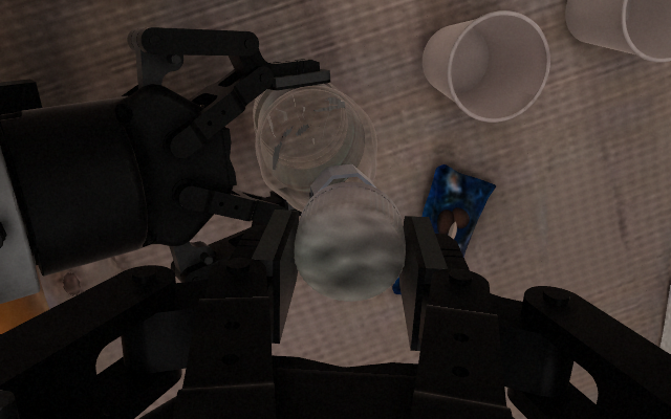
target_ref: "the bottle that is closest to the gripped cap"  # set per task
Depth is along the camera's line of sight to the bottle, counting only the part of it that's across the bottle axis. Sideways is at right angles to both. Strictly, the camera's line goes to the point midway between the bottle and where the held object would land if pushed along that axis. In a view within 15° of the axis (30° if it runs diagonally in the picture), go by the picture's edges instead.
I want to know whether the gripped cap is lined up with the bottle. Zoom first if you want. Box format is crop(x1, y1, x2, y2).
crop(210, 60, 460, 310)
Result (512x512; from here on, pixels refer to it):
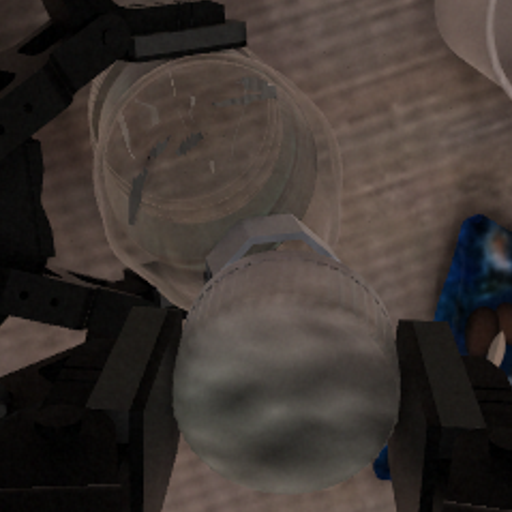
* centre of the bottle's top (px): (280, 296)
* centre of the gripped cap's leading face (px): (288, 346)
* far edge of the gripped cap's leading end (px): (331, 428)
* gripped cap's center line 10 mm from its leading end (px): (286, 378)
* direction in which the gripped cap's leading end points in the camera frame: [0.05, -0.43, 0.90]
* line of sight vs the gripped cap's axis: 28°
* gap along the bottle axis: 41 mm
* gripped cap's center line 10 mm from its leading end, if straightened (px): (300, 371)
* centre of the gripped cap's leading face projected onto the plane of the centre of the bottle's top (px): (248, 265)
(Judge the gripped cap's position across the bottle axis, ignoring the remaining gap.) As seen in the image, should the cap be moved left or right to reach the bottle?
Right
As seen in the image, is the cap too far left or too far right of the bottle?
Too far left
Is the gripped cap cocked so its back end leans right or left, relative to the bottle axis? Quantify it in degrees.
13° left
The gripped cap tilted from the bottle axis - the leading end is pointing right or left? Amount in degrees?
13° right
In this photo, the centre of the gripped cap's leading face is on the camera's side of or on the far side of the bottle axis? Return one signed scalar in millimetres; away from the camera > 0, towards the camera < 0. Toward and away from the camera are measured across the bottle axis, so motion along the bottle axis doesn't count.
-8
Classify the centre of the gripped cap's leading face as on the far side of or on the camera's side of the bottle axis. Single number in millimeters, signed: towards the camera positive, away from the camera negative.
8
